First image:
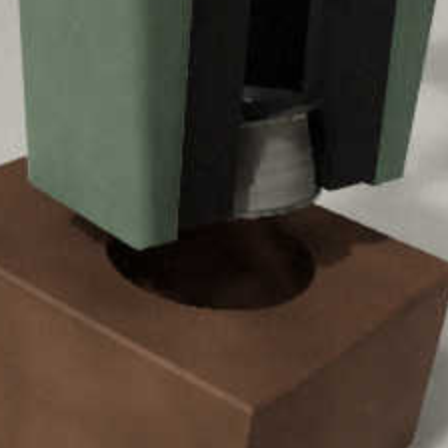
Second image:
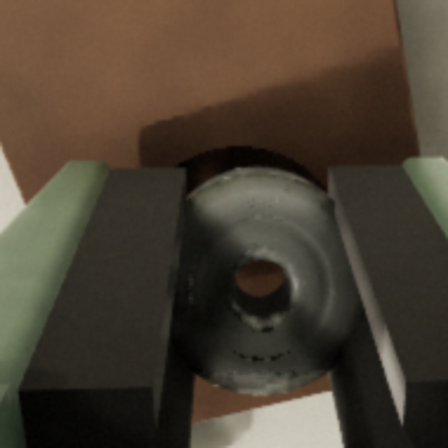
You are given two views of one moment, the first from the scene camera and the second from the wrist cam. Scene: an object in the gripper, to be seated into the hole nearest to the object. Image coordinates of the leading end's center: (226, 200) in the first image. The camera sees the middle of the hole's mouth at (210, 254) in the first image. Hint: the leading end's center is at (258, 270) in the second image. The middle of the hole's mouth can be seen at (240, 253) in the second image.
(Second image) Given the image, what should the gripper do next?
Swing the object's rear end 16° further from the camera, pivoting on its leading end. Move the object 2 mm to the left. Then slide it straight in.
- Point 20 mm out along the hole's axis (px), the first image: (235, 95)
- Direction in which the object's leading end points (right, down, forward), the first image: [0.04, 0.98, 0.21]
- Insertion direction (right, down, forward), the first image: [-0.15, 0.91, 0.39]
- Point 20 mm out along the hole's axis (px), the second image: (245, 336)
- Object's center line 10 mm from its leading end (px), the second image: (261, 286)
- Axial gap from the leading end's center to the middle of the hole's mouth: 6 mm
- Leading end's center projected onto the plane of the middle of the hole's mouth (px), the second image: (256, 246)
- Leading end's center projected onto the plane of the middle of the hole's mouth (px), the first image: (219, 248)
